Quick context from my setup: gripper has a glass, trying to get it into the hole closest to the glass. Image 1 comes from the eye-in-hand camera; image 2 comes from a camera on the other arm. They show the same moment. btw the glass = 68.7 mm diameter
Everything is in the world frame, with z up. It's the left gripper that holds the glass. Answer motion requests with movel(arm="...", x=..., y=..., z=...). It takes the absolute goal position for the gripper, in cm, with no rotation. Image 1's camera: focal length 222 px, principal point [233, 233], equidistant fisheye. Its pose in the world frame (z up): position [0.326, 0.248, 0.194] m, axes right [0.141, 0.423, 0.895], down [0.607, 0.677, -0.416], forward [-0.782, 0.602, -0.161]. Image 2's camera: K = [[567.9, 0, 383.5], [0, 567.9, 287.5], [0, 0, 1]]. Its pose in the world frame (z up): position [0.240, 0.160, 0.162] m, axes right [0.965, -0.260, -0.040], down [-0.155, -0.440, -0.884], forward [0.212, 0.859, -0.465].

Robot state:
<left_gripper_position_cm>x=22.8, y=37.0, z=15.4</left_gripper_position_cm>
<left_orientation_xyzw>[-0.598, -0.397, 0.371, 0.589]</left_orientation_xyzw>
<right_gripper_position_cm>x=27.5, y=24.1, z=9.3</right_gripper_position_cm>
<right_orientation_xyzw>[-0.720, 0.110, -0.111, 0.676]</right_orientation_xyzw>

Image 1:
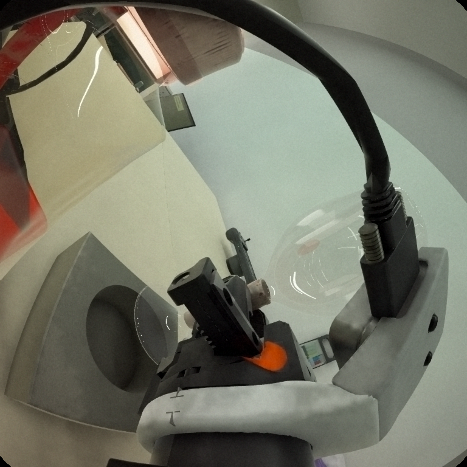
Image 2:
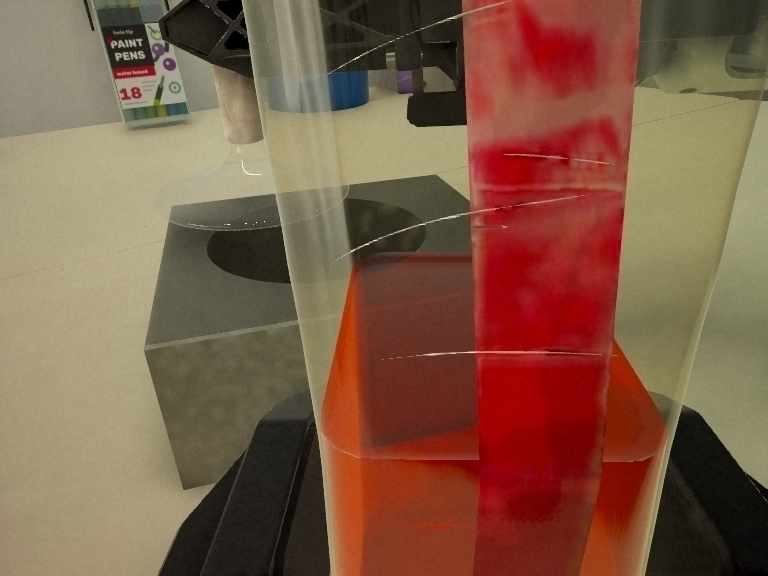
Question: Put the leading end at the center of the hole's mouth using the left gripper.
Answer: movel(arm="left", x=24.6, y=34.4, z=14.5)
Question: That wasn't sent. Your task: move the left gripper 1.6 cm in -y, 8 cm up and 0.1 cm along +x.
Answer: movel(arm="left", x=22.9, y=35.4, z=23.4)
